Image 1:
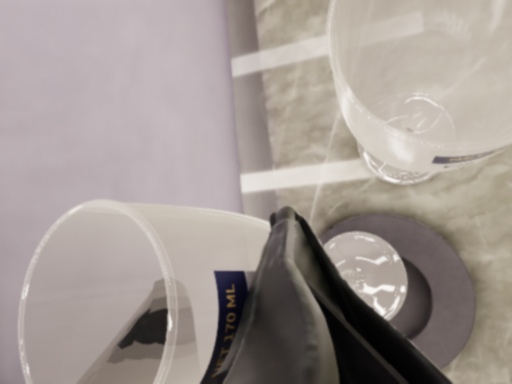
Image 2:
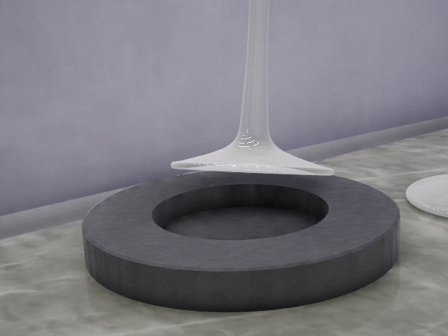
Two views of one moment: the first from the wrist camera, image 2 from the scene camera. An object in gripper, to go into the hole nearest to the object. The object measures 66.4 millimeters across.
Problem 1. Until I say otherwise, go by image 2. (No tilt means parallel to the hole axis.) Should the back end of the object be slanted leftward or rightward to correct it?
It should be slanted leftward.

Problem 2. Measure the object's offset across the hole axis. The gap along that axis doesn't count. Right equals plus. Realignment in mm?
-5.4 mm

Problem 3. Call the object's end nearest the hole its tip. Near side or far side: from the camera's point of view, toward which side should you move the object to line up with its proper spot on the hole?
Near side

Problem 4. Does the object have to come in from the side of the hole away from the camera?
Yes

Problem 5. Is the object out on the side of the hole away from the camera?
Yes

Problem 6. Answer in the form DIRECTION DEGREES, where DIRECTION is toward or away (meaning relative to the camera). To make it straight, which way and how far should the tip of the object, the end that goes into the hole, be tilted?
away 15
